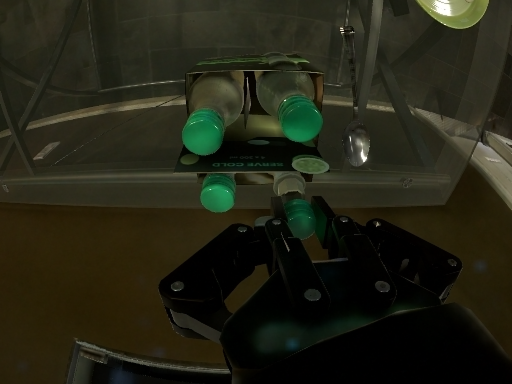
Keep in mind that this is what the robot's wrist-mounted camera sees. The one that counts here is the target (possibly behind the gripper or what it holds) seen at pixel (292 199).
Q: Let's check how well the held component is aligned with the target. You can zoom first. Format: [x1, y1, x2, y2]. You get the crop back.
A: [230, 170, 330, 270]
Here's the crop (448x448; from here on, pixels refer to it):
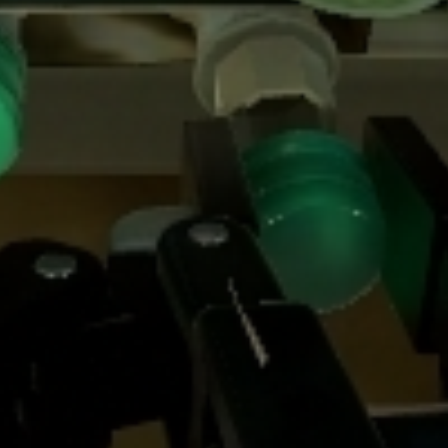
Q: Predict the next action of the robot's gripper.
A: Swing the held component's tail end 3° farther from the camera, pivoting on its leading end. Shift the held component 4 mm closer to the camera. Then slide it straight on.
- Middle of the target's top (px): (279, 133)
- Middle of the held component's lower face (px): (293, 189)
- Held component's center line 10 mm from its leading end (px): (303, 232)
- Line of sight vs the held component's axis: 43°
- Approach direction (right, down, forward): [-0.03, -0.65, 0.76]
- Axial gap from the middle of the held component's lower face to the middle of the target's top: 9 mm
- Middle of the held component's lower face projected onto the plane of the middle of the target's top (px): (284, 151)
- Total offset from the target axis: 4 mm
